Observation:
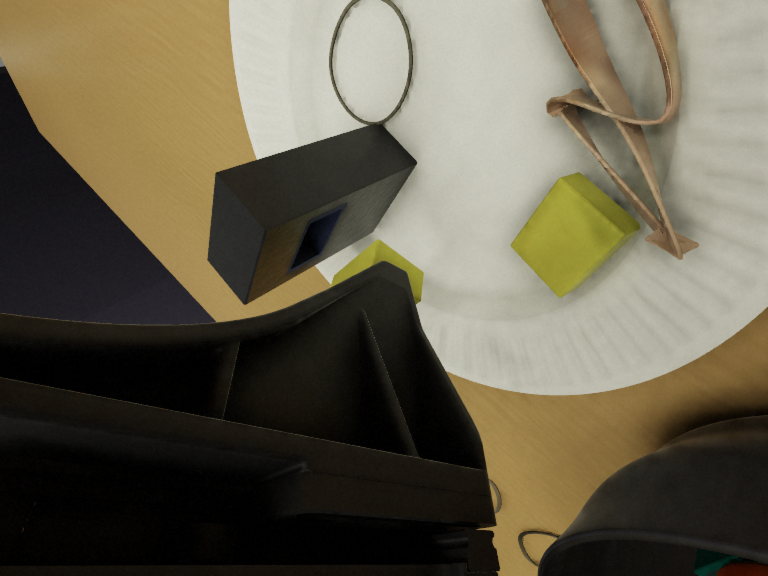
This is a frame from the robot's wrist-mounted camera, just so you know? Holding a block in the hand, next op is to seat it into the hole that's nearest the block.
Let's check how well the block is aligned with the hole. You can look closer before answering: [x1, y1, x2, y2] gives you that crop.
[250, 130, 420, 300]
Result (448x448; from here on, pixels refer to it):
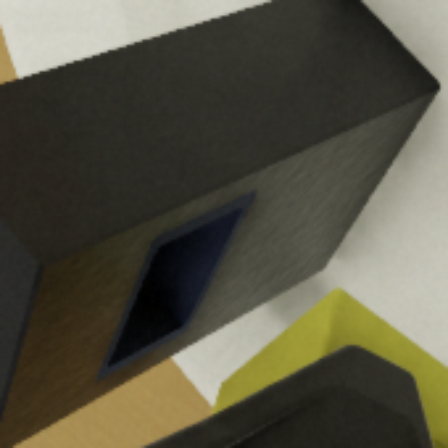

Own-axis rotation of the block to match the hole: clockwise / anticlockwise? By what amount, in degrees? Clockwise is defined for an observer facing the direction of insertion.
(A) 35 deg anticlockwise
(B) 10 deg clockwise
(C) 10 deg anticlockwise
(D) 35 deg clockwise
C

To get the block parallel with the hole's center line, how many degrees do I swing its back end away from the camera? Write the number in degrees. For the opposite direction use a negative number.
-31

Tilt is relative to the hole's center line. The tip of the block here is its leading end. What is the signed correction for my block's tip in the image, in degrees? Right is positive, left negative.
14°

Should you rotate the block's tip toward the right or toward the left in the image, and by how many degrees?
Toward the right, 14°
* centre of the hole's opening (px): (172, 290)
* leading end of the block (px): (265, 372)
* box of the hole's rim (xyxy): [106, 205, 244, 368]
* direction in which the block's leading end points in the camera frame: [-0.76, -0.51, -0.41]
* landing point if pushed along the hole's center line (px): (182, 277)
